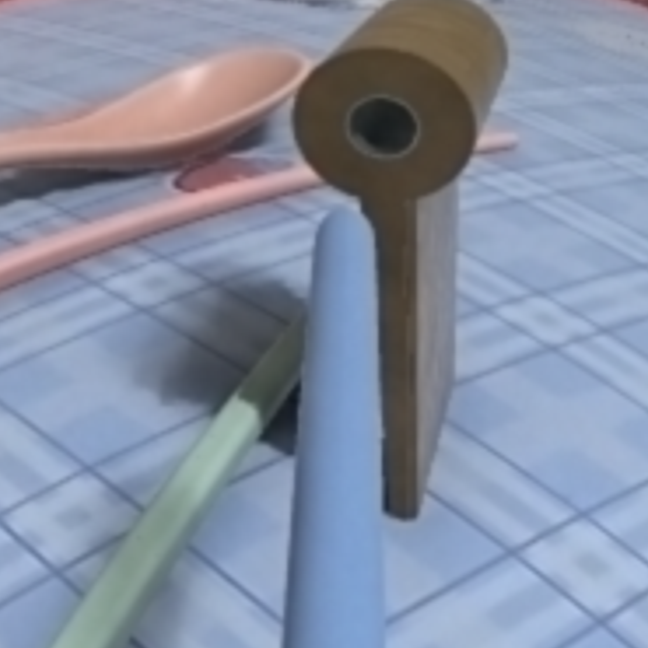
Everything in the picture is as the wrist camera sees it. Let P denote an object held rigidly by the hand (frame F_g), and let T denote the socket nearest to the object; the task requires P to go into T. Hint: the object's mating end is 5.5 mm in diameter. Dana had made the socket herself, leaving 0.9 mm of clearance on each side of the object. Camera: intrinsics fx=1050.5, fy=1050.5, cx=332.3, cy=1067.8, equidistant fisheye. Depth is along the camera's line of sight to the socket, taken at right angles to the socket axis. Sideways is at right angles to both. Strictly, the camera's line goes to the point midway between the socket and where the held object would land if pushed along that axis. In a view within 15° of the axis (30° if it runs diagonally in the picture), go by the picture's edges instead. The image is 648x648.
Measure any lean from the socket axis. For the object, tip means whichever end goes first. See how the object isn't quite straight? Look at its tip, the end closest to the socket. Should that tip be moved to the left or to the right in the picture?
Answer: Right

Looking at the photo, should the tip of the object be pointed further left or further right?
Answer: It should be pointed further right.

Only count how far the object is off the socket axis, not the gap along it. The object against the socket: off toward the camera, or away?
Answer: away

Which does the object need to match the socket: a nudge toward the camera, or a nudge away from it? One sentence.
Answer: It needs a nudge toward the camera.

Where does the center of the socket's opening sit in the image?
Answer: [382, 127]

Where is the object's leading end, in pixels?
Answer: [345, 215]

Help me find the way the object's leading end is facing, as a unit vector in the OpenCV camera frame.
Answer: [0.02, -0.95, 0.32]

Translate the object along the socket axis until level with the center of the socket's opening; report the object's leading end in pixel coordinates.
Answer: [387, 145]
